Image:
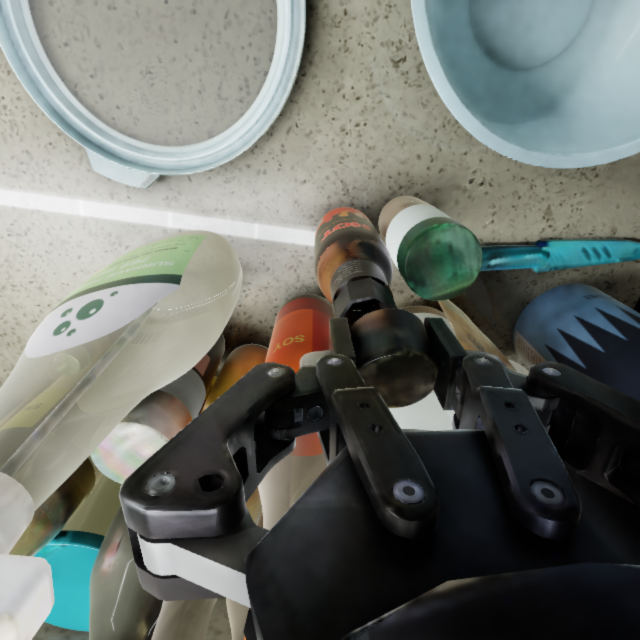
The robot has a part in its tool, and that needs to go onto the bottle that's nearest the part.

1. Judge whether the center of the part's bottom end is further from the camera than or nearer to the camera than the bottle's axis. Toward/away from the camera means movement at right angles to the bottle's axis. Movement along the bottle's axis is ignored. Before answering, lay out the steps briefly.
Leading end at x=385, y=338, bottle at x=368, y=324
Gap along the axis ≈ 5.3 mm
Pushed straight on, it lands at x=383, y=332
Its miss has a component of 11.6 px further from the camera
Scale that way ≈ 2.02 px/mm
Offset = 11.6 / 2.02 = 5.7 mm
Final answer: Further

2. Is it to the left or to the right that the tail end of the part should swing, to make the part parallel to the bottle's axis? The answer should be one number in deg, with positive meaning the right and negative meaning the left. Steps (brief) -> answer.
Leading end at x=385, y=338
20 mm back along its center line: x=392, y=373
If it were straight, that would be at x=394, y=363
The difference has a component of 4.0 px to the left
At about 2.62 px/mm, that's 4.0 / 2.62 = 1.5 mm
Its tail end leans asin(1.5 / 20) = 4° that way, so its leading end points to the right
Final answer: 4

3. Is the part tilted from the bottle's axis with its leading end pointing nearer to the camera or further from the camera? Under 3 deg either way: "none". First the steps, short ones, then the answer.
If it were straight, the part would be seen about 30° from end-on
It's seen about 45° from end-on
Its tail end leans 45 - 30 = 15° further from the camera, so its leading end points nearer to the camera
Final answer: Nearer

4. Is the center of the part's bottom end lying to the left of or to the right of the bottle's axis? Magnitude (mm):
Right, 5.3 mm
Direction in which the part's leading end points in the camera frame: [-0.01, -0.66, 0.75]
